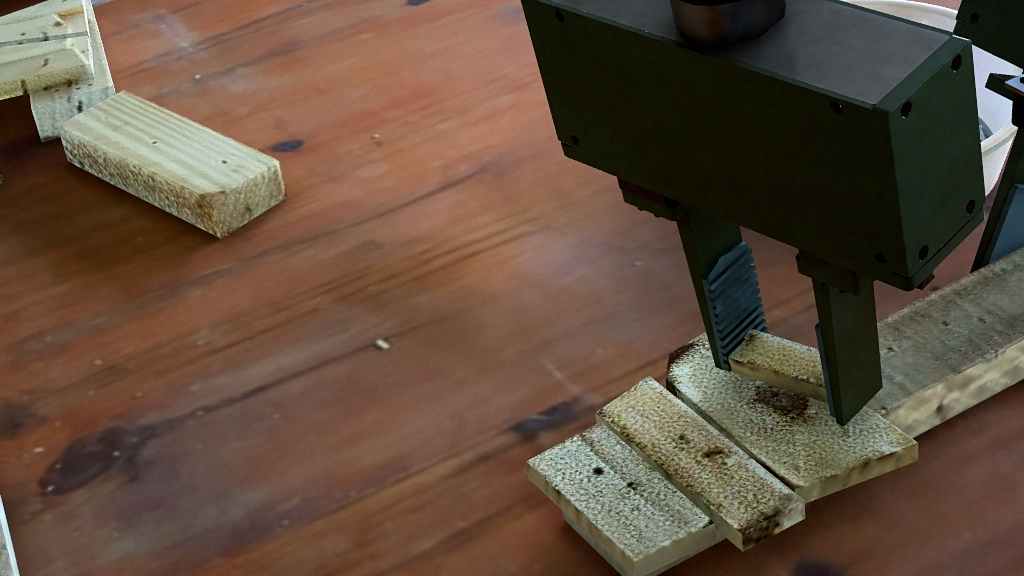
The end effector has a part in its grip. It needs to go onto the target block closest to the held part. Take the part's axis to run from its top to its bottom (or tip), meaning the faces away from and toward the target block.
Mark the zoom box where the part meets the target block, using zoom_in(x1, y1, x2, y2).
zoom_in(550, 146, 980, 576)
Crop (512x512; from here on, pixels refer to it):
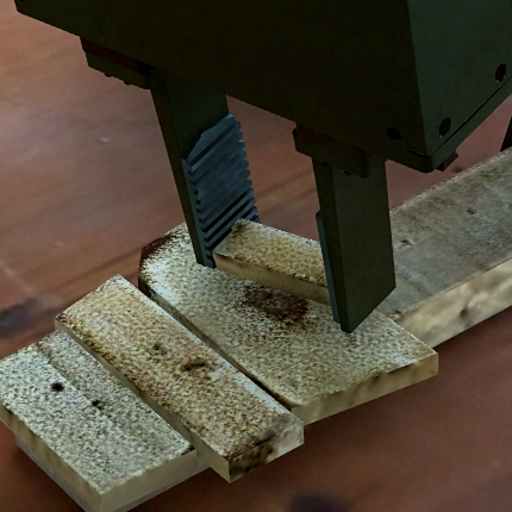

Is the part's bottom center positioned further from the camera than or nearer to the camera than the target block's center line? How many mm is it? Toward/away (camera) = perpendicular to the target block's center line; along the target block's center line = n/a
6 mm further

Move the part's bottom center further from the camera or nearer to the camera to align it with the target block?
Nearer

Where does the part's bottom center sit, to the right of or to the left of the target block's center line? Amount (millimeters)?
10 mm right

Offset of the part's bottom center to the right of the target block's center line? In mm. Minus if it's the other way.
10

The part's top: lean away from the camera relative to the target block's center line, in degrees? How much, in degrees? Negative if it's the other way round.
-9

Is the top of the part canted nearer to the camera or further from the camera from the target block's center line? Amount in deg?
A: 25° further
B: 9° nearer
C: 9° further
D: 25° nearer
B

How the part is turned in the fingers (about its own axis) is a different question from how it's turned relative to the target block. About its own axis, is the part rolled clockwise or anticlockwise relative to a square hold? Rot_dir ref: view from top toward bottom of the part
Anticlockwise

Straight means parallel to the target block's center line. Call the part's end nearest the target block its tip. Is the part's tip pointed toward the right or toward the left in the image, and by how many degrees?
Toward the right, 7°

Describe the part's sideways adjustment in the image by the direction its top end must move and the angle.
Right, 7°
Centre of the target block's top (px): (265, 300)
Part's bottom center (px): (296, 274)
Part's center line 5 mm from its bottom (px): (293, 263)
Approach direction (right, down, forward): [0.12, 0.82, 0.56]
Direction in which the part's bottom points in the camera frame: [0.26, 0.71, 0.65]
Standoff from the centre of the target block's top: 6 mm
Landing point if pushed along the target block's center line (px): (296, 287)
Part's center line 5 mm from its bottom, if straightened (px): (295, 261)
